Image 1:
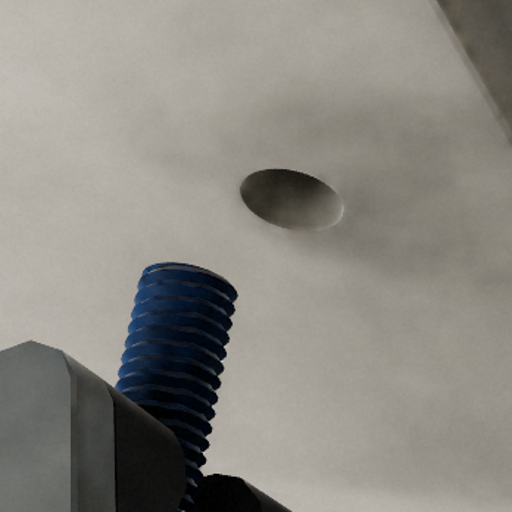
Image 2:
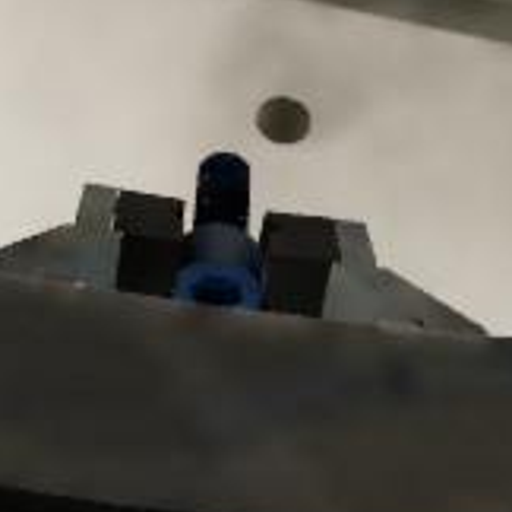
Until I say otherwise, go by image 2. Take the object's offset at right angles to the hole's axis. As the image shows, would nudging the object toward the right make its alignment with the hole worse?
No

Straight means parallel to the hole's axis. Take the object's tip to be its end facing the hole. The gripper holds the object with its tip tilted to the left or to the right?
The tip is tilted to the left.

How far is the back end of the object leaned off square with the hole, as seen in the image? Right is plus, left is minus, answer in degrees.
7°

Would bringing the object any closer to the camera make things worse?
No

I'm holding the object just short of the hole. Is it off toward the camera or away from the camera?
It's off away from the camera.

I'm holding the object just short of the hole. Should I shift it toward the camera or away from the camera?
I should shift it toward the camera.
